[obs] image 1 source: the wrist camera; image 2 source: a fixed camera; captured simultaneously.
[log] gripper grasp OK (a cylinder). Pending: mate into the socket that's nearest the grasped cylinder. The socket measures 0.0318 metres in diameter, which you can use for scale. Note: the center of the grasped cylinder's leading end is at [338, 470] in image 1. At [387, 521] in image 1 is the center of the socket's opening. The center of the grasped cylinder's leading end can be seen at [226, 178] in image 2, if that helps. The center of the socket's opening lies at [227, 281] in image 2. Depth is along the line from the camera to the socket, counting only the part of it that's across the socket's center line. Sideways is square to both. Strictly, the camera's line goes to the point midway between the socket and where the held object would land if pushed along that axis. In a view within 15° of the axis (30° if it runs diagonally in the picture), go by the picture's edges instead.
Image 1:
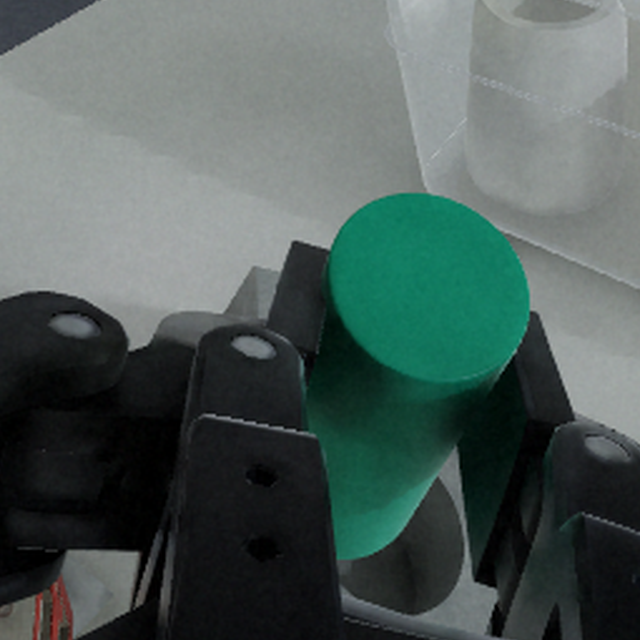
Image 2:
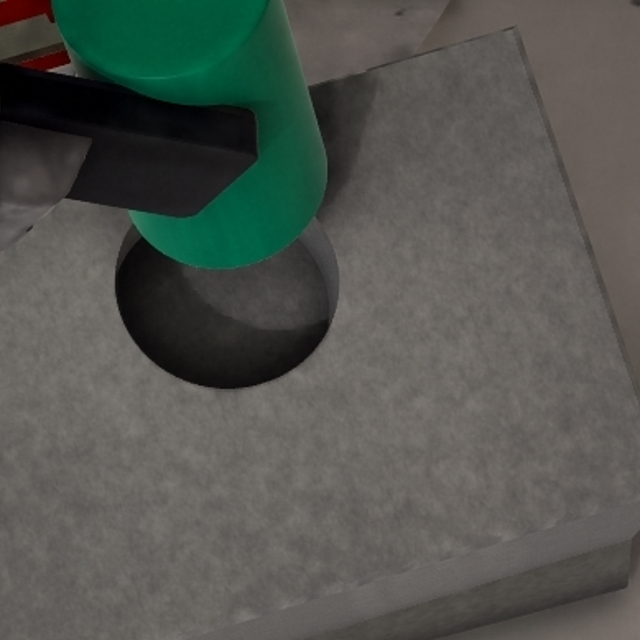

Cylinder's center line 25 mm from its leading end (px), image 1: [372, 404]
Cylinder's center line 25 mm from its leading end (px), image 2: [197, 101]
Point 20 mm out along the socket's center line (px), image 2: [235, 249]
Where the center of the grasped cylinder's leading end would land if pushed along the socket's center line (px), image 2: [223, 190]
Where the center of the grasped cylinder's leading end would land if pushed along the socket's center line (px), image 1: [320, 493]
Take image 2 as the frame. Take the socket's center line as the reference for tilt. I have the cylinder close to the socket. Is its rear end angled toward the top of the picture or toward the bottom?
Top
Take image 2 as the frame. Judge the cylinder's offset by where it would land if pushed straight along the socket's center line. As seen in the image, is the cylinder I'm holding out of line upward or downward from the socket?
upward
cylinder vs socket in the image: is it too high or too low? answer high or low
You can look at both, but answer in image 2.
high
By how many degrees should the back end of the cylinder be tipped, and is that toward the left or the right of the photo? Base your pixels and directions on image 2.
12°, toward the right.
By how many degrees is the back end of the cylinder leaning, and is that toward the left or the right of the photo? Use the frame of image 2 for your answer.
12°, toward the left.
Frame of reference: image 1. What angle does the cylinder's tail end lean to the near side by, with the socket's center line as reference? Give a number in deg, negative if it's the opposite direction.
+16
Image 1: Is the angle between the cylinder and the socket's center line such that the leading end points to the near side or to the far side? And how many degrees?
16 degrees to the far side
